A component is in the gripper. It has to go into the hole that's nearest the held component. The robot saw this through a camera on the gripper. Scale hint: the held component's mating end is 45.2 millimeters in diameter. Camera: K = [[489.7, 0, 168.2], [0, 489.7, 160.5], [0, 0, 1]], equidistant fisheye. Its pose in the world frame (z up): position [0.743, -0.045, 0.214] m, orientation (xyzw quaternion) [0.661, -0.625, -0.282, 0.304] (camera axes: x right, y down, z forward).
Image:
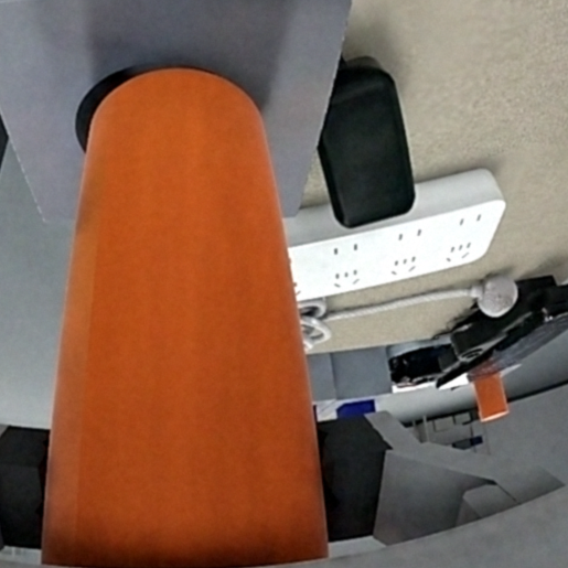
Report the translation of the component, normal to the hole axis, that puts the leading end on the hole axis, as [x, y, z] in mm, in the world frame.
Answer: [-4.6, 3.2, 0.0]
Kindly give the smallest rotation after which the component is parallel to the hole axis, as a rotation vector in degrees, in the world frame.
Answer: [0, -4, 0]
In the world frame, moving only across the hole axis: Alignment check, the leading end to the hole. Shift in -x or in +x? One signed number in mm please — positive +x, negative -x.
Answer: -4.6
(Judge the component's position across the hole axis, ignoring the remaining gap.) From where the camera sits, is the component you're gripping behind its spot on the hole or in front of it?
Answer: In front
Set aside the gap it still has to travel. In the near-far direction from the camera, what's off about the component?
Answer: It's too near the camera.
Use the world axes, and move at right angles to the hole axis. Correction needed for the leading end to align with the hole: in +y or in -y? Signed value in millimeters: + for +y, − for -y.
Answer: +3.2
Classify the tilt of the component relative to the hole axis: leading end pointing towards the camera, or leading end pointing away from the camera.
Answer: Away
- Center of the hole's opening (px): (163, 132)
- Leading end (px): (176, 138)
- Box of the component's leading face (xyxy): [90, 67, 263, 194]
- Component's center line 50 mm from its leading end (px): (180, 313)
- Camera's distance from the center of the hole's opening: 13.6 cm
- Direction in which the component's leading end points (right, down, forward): [0.00, -0.71, 0.70]
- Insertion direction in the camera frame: [-0.01, -0.76, 0.66]
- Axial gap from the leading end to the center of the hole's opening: 6.7 mm
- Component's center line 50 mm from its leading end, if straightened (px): (181, 319)
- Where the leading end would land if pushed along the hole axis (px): (176, 120)
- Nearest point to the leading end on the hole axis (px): (163, 149)
